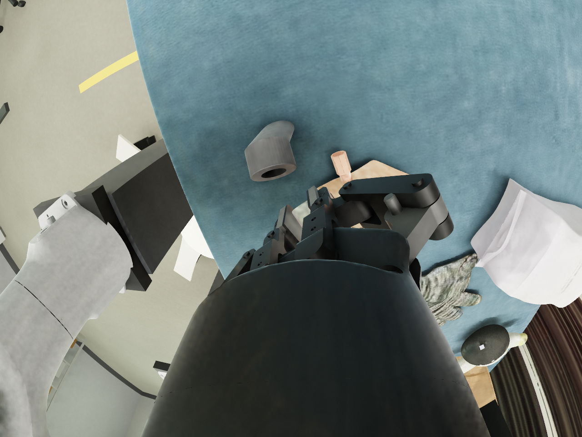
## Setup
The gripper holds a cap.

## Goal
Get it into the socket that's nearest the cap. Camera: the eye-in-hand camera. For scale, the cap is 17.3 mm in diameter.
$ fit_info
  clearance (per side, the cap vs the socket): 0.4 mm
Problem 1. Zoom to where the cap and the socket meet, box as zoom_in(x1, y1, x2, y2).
zoom_in(250, 140, 350, 240)
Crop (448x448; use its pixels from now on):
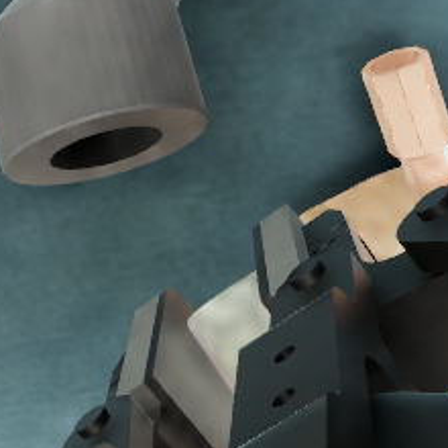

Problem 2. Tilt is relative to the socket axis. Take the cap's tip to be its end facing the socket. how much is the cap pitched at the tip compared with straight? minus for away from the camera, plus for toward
+3.0°

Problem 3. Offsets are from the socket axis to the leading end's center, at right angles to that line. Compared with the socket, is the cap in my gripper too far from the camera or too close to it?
It's too far from the camera.

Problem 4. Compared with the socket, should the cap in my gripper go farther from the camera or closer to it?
It should go closer to the camera.

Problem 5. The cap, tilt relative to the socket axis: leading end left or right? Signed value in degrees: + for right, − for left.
-18.6

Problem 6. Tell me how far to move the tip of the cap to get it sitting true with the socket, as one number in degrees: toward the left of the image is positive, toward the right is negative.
-18.6°
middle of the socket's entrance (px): (106, 148)
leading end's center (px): (230, 290)
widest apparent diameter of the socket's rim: 116 px
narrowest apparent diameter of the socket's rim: 32 px
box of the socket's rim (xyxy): [49, 126, 162, 169]
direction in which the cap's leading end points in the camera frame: [-0.55, -0.83, 0.05]
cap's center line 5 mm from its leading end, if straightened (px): (238, 321)
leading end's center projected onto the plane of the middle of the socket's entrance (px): (187, 136)
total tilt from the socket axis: 18.8°
